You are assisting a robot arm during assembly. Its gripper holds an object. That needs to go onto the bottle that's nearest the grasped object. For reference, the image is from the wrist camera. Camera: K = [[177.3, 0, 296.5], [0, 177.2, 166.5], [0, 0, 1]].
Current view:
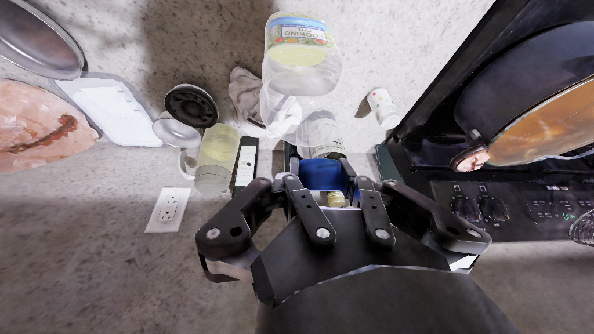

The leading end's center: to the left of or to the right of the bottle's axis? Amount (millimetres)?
Right, 0.4 mm

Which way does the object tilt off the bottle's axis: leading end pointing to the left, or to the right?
Right

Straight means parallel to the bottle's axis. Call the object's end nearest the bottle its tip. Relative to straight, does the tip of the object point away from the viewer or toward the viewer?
toward

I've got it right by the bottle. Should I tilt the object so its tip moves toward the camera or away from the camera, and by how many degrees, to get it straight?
Tip away from the camera, 24°
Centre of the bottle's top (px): [315, 149]
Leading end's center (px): [317, 162]
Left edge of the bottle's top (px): [297, 152]
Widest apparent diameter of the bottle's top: 36 px
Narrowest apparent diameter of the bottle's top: 23 px
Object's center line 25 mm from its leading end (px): [317, 189]
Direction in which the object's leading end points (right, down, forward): [0.01, -0.99, 0.16]
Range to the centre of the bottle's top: 17.9 cm
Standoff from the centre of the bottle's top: 16.1 mm
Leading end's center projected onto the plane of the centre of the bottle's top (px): [315, 149]
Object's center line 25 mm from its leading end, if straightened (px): [321, 185]
